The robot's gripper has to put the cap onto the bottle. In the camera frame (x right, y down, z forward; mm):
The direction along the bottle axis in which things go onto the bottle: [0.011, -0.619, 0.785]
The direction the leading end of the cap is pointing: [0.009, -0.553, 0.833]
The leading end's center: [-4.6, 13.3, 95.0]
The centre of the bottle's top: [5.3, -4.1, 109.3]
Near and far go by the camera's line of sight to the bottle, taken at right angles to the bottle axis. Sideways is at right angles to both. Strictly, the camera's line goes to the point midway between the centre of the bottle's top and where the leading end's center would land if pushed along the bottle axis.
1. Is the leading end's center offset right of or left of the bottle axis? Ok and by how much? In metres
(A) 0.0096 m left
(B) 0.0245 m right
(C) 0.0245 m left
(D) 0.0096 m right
A
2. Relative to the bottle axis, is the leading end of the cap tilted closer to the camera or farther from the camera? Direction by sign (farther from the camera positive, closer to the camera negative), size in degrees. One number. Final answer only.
5
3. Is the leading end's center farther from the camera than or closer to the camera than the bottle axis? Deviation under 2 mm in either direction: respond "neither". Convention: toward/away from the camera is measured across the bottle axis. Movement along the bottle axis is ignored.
farther
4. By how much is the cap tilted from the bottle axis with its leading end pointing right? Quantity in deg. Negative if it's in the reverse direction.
0
